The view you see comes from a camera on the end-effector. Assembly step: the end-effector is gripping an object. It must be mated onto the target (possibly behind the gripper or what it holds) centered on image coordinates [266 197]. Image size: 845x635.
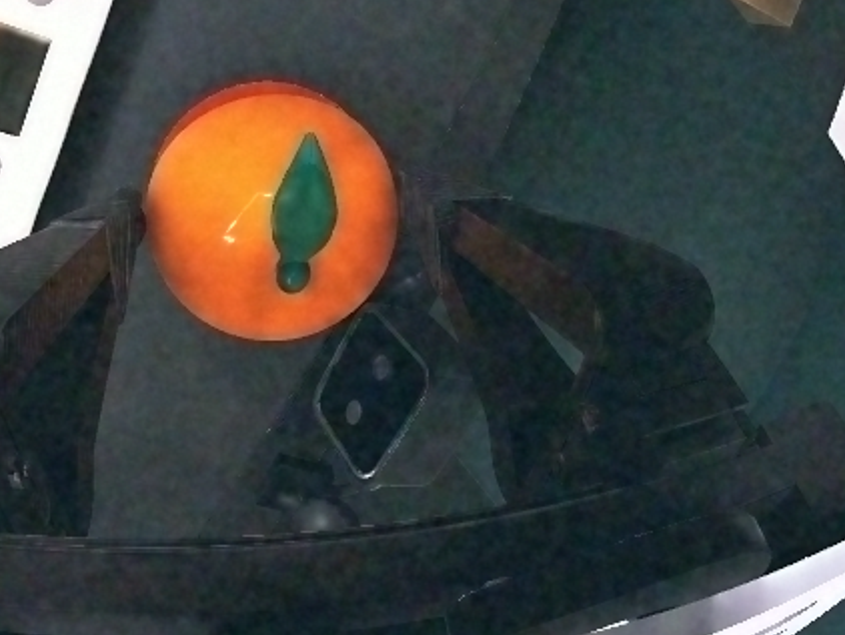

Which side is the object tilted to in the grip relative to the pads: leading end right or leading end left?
left

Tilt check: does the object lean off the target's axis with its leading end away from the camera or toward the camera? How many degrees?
toward, 11°

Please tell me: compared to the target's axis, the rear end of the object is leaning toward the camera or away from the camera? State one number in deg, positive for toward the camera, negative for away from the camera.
-11
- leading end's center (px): [271, 212]
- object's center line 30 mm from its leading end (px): [288, 284]
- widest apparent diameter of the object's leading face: 248 px
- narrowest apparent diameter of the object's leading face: 216 px
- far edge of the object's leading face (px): [301, 306]
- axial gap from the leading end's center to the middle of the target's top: 14.4 mm
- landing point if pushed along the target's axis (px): [266, 195]
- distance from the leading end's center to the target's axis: 0.4 mm
